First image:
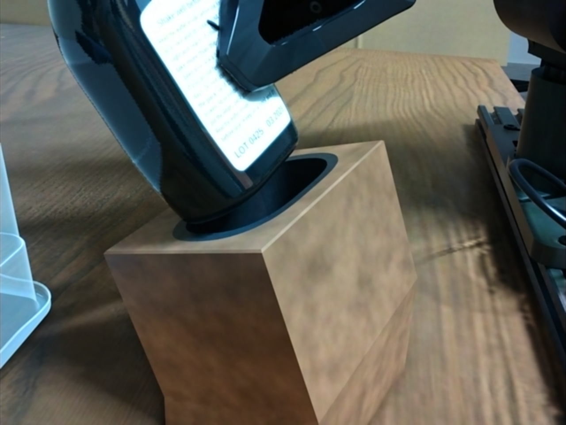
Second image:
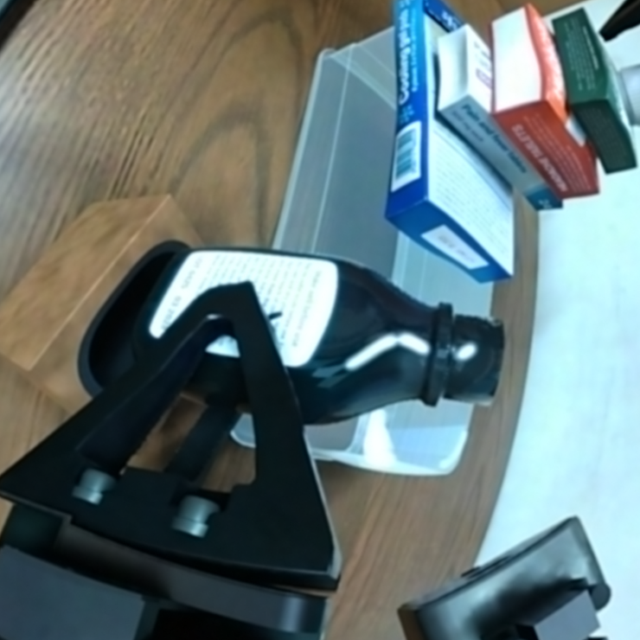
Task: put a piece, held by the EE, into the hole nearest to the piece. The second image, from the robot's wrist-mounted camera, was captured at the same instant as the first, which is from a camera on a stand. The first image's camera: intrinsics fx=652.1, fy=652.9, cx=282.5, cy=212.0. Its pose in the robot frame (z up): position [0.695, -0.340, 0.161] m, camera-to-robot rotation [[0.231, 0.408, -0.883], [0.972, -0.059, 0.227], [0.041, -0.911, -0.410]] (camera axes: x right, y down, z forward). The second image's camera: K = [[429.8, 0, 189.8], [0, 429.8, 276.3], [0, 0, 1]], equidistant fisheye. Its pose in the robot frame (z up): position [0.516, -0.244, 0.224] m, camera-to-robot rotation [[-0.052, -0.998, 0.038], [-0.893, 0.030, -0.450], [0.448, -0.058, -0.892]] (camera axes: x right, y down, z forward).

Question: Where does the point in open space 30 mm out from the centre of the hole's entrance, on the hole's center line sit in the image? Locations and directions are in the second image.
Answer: (211, 338)
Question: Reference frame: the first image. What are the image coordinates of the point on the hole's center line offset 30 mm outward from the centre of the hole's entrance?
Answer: (230, 102)
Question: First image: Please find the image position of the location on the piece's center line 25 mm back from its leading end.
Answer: (202, 112)
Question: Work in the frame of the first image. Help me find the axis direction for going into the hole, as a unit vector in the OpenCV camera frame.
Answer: [0.28, 0.90, 0.34]
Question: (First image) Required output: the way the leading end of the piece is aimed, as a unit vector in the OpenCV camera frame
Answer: [0.52, 0.80, 0.32]
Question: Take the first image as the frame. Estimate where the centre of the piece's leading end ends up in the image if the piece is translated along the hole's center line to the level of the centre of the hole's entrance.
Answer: (253, 199)
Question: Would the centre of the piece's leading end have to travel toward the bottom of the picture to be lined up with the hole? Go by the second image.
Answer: yes
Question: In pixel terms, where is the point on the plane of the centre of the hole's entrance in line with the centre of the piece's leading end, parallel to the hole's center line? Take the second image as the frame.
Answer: (156, 310)
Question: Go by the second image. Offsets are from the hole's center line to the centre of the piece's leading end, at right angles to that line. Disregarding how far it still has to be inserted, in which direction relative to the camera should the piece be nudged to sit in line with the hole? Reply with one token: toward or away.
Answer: toward
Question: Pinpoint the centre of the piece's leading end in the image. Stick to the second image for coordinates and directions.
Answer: (167, 312)
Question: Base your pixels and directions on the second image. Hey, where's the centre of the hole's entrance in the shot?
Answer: (149, 323)
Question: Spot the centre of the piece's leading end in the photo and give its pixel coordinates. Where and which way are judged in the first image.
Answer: (247, 181)
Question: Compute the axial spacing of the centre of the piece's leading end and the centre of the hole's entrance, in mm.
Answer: 6 mm
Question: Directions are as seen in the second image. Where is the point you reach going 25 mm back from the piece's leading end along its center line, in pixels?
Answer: (232, 323)
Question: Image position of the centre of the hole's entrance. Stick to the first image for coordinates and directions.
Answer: (259, 192)
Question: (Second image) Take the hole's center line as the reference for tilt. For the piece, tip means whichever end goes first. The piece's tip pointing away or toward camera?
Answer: toward
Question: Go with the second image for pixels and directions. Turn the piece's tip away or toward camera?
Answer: away
